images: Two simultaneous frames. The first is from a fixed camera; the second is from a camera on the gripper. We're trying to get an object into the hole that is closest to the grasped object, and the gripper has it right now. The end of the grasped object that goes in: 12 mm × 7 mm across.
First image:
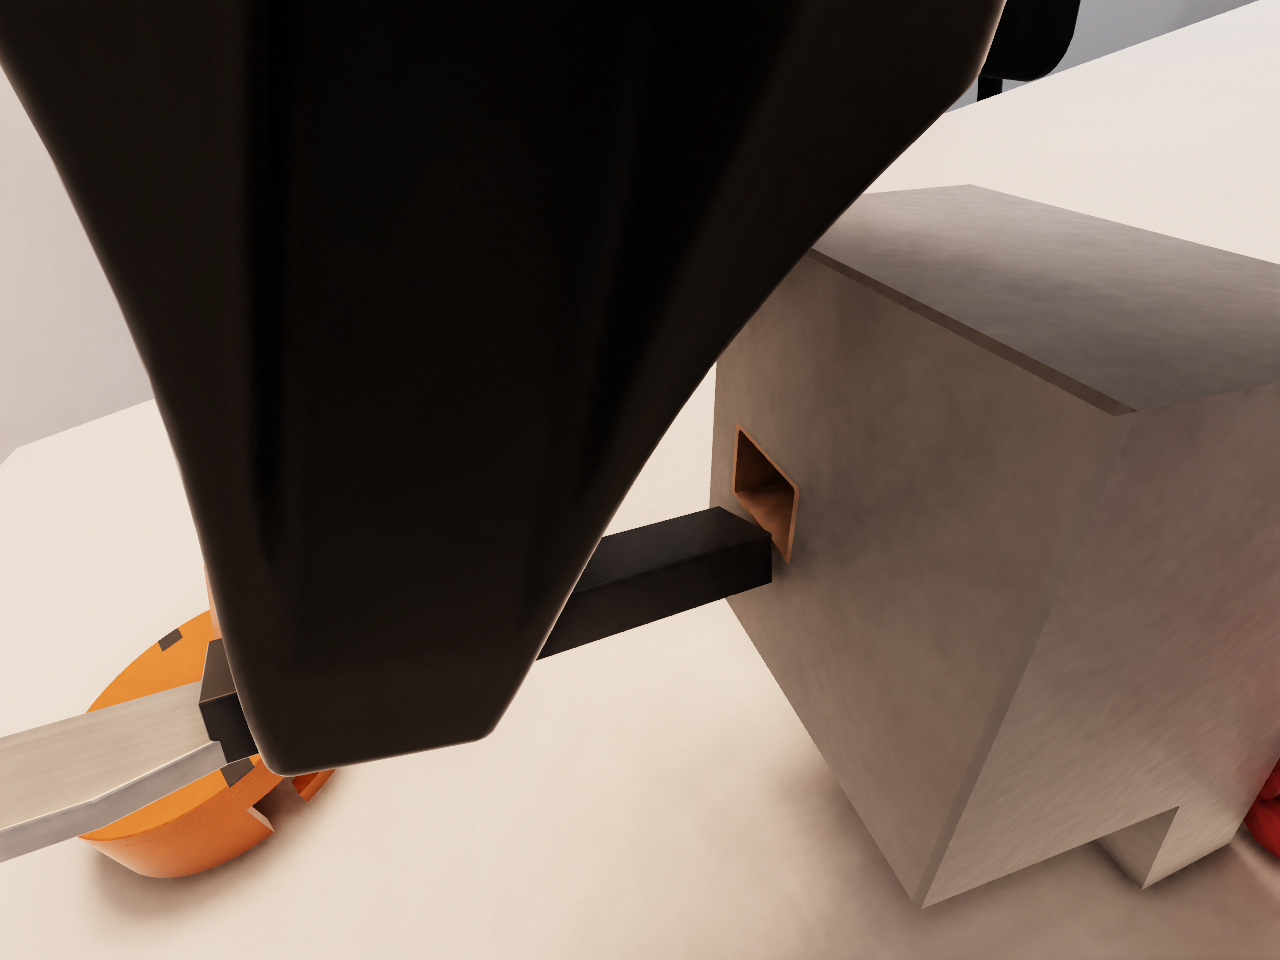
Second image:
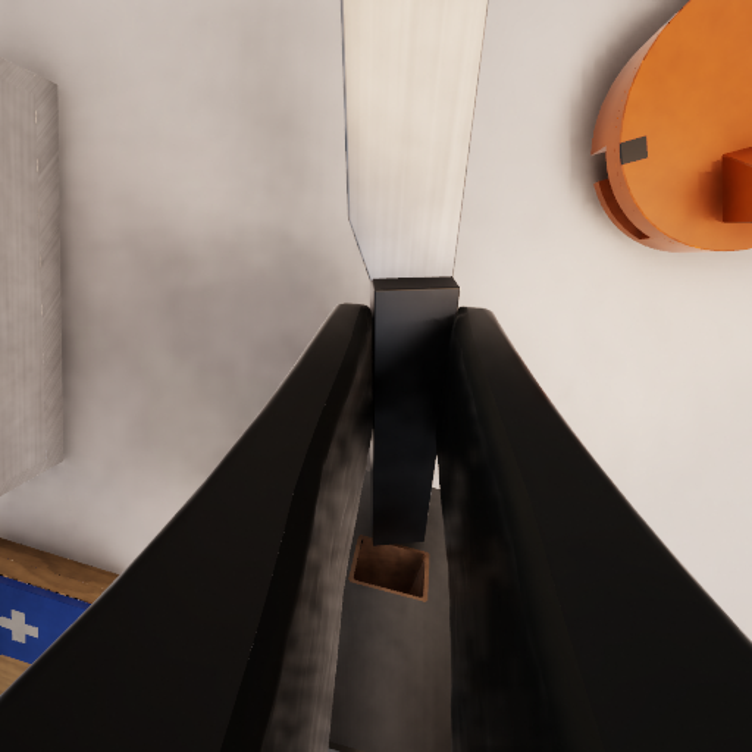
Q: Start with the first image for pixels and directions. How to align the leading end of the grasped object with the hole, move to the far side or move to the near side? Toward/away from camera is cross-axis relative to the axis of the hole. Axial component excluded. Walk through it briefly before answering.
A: The first image: leading end at (745, 542), hole at (761, 490)
The second image: leading end at (396, 530), hole at (391, 566)
Let g be the gap along the axis, d the offset away from the first image's camera, and s the offset downward in the first image
s ≈ 6.1 mm
In the first image it looks 3.5 mm out along the axis: 0.91 g + 0.41 d - 0.02 s = 3.5
In the second image it looks -1.5 mm across the axis (right is positive): 0.62 d - 0.78 s = -1.5
Solving: g = 1.6 mm, d = 5.3 mm
Answer: near side
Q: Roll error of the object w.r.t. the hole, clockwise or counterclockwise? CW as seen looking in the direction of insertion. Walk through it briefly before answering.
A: Across its leading end, its midline runs from (744, 518) to (745, 566)
Matched to the hole, that would run from (748, 520) to (741, 562)
So it's rolled about 15° counterclockwise
Answer: counterclockwise
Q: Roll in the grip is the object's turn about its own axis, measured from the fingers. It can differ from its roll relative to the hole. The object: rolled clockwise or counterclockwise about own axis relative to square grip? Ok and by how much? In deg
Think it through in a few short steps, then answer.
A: Across its leading end, its midline runs from (744, 518) to (745, 566)
Square in the fingers, that would run from (747, 519) to (743, 564)
So it's rolled about 10° counterclockwise
Answer: 10° counterclockwise
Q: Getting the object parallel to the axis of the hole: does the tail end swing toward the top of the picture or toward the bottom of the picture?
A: up
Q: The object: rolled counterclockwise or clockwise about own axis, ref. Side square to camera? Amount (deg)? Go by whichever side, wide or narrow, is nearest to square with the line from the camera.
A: 29° clockwise
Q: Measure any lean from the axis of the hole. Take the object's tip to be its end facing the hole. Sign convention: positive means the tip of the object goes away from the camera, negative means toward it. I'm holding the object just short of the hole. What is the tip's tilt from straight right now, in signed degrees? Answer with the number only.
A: 10
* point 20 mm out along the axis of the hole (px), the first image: (610, 521)
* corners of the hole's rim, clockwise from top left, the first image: (738, 428), (795, 489), (786, 557), (734, 491)
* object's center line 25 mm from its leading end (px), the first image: (571, 594)
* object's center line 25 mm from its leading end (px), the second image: (401, 457)
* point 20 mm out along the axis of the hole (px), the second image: (412, 508)
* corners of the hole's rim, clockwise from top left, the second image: (362, 537), (425, 554), (423, 598), (353, 579)
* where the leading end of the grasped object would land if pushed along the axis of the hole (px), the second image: (395, 534)
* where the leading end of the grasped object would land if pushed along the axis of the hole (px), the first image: (756, 539)
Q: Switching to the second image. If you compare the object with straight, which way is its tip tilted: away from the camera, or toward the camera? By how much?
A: Away from the camera, 6 degrees
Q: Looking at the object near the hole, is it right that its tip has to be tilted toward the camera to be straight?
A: Yes
